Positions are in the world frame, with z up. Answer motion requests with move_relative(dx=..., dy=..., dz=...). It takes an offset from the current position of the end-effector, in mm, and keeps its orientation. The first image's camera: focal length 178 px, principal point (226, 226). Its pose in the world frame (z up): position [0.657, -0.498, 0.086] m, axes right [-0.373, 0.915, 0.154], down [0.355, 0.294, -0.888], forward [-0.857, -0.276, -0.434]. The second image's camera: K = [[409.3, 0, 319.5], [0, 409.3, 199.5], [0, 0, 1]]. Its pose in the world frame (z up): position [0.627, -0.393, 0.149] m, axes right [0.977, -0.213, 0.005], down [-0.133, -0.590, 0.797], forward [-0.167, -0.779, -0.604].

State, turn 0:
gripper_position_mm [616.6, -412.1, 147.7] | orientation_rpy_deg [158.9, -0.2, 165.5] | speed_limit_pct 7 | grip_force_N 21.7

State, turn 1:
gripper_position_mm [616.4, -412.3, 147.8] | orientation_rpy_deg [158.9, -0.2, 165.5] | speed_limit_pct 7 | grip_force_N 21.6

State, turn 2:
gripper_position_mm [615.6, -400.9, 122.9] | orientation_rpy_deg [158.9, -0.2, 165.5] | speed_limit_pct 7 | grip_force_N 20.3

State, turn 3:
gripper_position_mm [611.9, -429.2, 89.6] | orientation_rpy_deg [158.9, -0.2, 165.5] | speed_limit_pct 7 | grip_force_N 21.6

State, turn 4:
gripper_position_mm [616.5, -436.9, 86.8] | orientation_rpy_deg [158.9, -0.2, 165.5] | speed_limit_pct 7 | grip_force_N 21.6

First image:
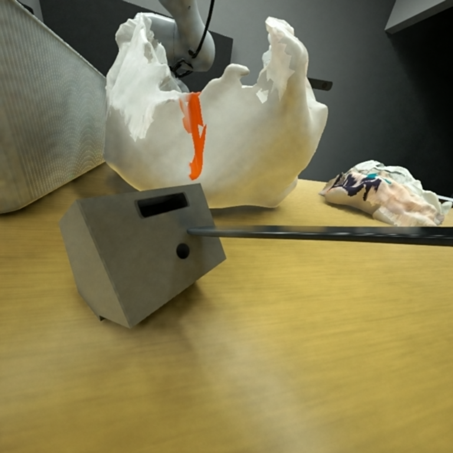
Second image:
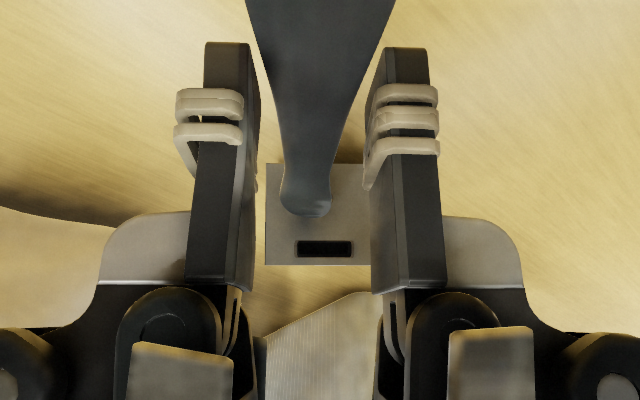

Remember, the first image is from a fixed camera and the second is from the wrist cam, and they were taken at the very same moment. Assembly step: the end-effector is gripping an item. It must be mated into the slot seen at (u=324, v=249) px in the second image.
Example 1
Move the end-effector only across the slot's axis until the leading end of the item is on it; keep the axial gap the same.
move_relative(dx=6.4, dy=-10.1, dz=12.4)
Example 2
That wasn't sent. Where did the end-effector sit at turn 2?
[615.6, -400.9, 122.9]
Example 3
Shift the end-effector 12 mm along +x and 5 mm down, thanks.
move_relative(dx=12.0, dy=0.0, dz=-5.0)
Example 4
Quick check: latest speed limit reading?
7%
